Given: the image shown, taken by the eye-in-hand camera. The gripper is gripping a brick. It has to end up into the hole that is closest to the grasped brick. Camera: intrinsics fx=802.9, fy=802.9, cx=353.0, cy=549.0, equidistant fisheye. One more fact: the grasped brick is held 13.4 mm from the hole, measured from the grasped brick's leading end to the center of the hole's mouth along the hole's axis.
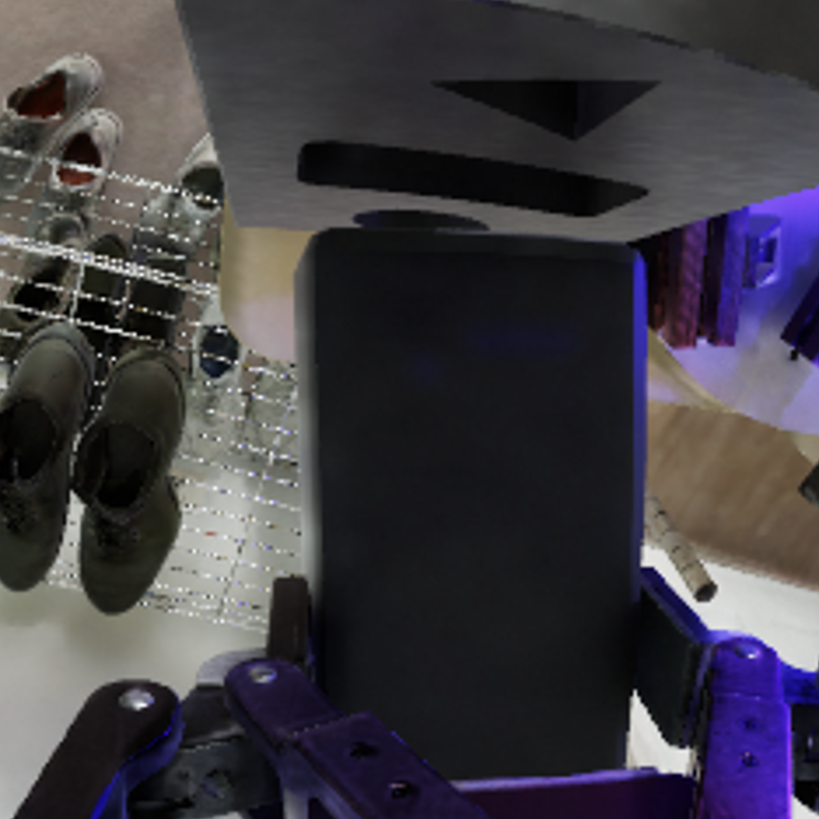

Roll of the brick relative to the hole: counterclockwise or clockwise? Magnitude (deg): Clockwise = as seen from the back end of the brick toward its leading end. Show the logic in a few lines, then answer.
Across its leading end, its midline runs from [305, 239] to [607, 250]
Matched to the hole, that would run from [304, 241] to [611, 249]
So it's rolled about 3° clockwise
Answer: 3° clockwise

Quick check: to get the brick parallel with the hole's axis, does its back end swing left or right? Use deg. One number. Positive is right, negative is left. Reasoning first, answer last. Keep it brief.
Leading end at [464, 241]
50 mm back along its center line: [469, 494]
If it were straight, that would be at [444, 493]
The difference has a component of 24.1 px right
At about 5.04 px/mm, that's 24.1 / 5.04 = 4.8 mm
Its back end leans asin(4.8 / 50) = 6° that way, so its leading end points left
Answer: -6

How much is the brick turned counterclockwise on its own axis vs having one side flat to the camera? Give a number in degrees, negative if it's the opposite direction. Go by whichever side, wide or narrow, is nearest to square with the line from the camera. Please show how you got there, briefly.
Across its leading end, its midline runs from [305, 239] to [607, 250]
Square to the camera, that would run from [307, 247] to [621, 243]
So it's rolled about 17° clockwise
Answer: -17

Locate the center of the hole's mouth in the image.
[467, 180]

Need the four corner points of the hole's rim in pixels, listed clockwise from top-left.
[301, 138], [660, 190], [589, 219], [295, 184]

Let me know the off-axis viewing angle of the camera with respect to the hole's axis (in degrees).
76

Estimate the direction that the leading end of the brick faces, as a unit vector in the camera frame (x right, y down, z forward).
[-0.02, -0.98, -0.20]

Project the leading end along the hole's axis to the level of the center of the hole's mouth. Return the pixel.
[468, 177]

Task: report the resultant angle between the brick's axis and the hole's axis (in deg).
5
